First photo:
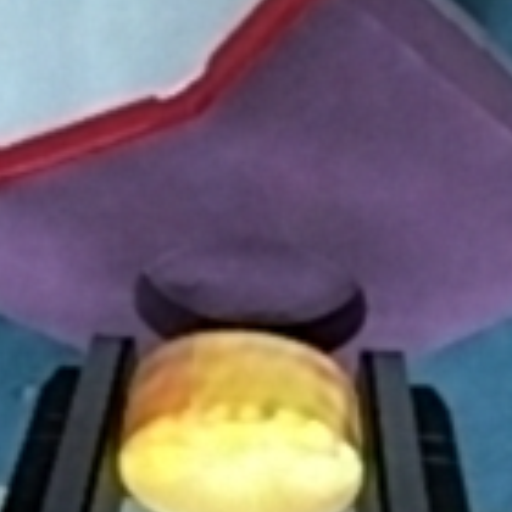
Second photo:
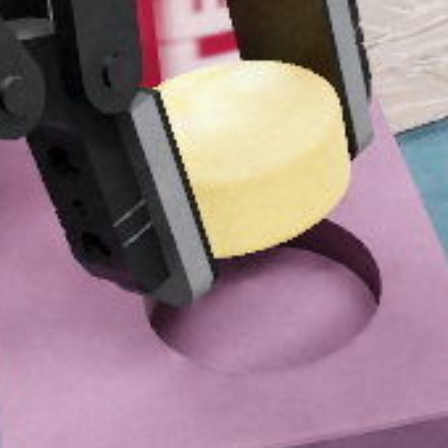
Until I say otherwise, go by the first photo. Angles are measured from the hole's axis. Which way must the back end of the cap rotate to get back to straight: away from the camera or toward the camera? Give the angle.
Away from the camera, 10°
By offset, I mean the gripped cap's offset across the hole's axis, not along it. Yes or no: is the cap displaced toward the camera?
Yes
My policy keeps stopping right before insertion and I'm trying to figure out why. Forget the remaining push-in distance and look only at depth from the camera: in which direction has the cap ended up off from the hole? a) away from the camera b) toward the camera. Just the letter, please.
b
